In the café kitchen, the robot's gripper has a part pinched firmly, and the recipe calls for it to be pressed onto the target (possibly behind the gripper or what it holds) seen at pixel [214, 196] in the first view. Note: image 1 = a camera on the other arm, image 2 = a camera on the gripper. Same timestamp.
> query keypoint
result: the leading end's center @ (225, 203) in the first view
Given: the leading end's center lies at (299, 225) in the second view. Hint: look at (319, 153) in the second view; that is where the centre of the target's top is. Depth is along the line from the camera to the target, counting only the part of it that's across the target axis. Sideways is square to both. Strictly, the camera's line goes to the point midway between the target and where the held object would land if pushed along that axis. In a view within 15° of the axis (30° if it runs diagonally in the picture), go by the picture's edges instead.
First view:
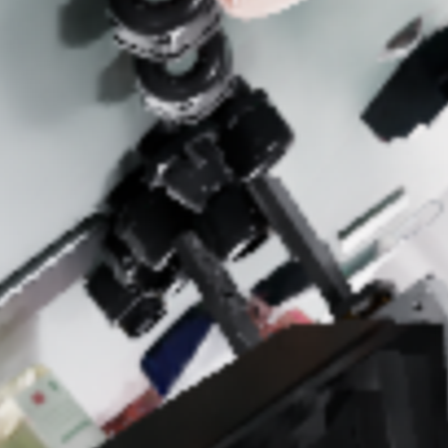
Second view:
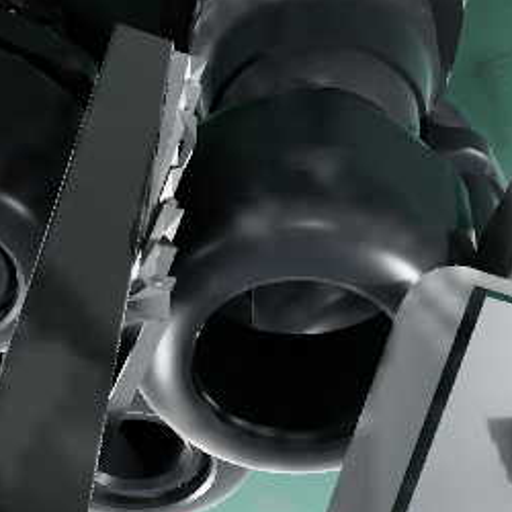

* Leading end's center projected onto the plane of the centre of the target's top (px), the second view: (298, 197)
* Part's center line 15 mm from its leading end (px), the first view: (240, 227)
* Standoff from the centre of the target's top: 5.2 mm

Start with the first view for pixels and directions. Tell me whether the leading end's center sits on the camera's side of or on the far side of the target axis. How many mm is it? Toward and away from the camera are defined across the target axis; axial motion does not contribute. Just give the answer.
7.3 mm to the far side

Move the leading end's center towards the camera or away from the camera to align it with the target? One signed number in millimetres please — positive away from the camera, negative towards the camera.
-7.3

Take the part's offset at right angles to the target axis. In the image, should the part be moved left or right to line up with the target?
Left
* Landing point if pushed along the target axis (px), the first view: (219, 195)
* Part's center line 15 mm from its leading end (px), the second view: (299, 302)

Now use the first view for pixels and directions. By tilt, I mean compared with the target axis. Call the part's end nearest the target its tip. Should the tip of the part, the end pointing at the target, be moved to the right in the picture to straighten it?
No
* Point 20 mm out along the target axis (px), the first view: (238, 226)

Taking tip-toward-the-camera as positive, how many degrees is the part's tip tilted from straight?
-6 degrees

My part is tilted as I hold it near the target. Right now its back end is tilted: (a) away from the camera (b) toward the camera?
b
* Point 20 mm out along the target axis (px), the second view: (326, 271)

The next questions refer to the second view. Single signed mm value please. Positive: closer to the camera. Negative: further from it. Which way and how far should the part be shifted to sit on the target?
6.9

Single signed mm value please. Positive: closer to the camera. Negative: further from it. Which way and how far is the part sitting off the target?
-6.9
